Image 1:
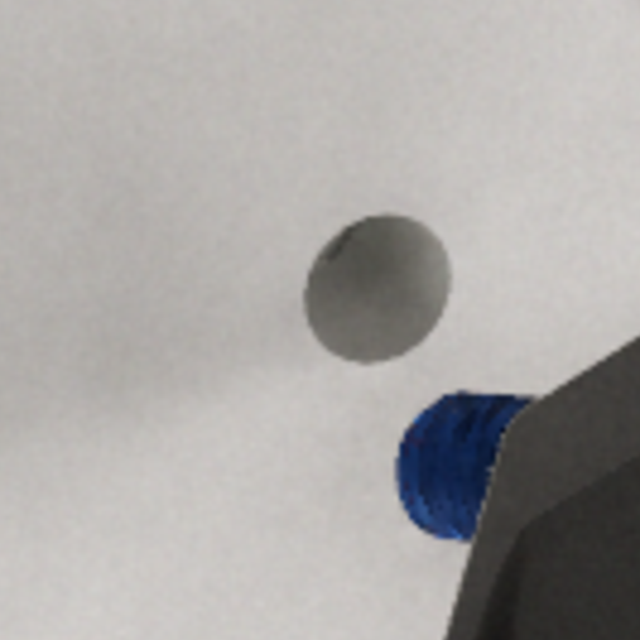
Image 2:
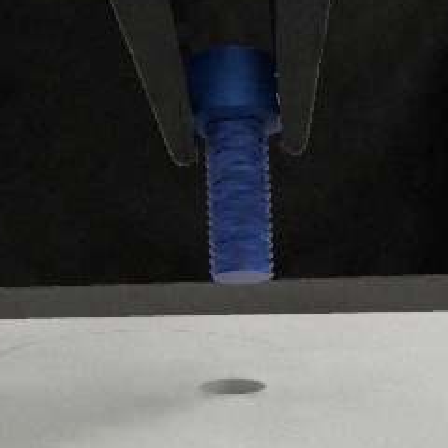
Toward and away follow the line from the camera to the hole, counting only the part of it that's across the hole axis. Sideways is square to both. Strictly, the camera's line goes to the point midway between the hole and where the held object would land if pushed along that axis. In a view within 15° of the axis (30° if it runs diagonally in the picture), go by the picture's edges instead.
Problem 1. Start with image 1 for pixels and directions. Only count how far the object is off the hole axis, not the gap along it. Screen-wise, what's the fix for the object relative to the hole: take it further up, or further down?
Take it further up on the screen.

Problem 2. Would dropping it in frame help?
No

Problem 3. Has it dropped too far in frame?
Yes

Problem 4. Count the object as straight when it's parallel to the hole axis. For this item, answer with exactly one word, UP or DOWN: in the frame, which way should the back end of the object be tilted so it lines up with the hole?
DOWN
